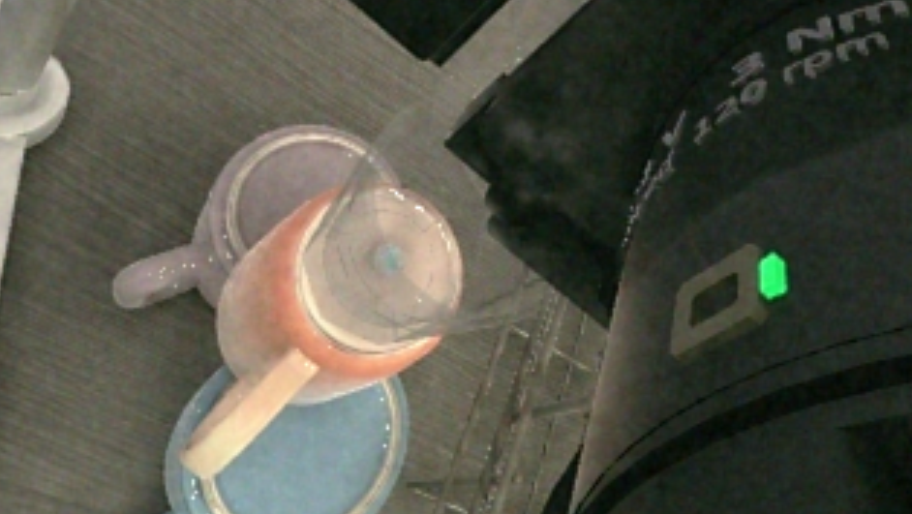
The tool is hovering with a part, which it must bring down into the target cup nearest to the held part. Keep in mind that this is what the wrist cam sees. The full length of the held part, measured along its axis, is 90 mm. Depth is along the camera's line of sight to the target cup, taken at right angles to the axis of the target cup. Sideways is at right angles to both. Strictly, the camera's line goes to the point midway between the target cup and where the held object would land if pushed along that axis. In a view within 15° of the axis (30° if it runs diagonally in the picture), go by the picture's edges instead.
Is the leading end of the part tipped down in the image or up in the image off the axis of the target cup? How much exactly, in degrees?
up, 1 degree
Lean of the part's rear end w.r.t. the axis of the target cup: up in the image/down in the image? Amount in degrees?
down, 1 degree
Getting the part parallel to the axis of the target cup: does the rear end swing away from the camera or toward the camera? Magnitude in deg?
away, 1 degree
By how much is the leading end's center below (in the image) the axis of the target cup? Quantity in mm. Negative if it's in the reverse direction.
-7
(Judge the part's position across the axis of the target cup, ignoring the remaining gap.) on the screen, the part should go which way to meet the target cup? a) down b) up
a
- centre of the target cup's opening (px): (485, 199)
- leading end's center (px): (522, 148)
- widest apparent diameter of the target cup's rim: 223 px
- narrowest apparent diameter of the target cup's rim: 191 px
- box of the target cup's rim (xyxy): [376, 98, 576, 313]
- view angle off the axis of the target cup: 34 degrees
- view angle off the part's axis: 37 degrees
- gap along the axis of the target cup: 32 mm
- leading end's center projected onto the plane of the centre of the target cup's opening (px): (473, 180)
